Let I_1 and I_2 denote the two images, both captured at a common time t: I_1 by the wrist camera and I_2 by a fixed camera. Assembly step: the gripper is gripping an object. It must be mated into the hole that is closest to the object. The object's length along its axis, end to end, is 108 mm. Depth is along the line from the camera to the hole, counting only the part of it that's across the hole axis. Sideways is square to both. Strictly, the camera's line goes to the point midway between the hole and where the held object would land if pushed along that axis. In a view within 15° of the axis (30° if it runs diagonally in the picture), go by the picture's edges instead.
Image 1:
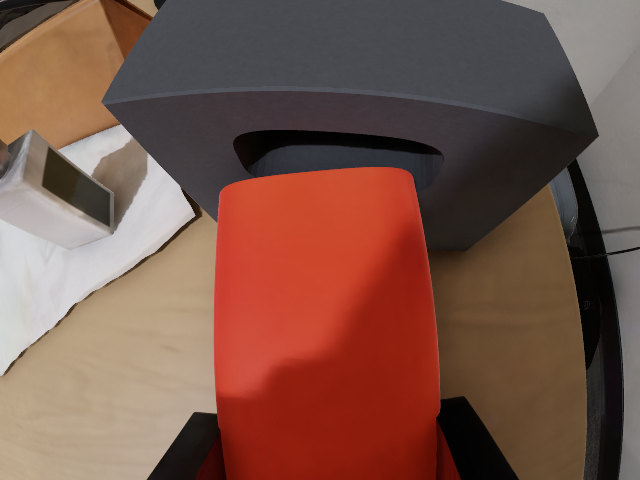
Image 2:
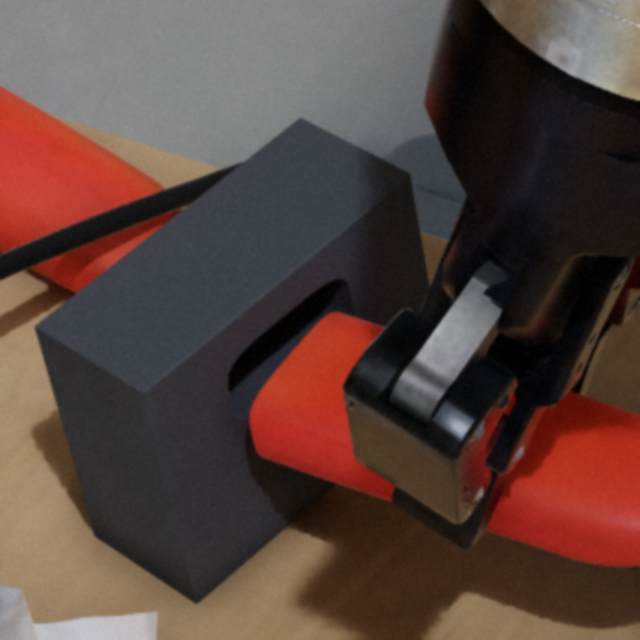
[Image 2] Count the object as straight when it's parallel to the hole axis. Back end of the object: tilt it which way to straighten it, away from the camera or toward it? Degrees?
Toward the camera, 3.3°
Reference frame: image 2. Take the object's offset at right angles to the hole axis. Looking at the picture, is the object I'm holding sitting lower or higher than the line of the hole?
lower
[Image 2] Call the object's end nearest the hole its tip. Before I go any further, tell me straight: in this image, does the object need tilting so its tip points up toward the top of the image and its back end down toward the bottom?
Yes
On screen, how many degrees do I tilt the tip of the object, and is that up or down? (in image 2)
10.2°, up
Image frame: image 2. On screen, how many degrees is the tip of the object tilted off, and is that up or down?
10.2°, down
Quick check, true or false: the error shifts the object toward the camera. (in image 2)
False
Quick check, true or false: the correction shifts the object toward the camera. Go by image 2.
True
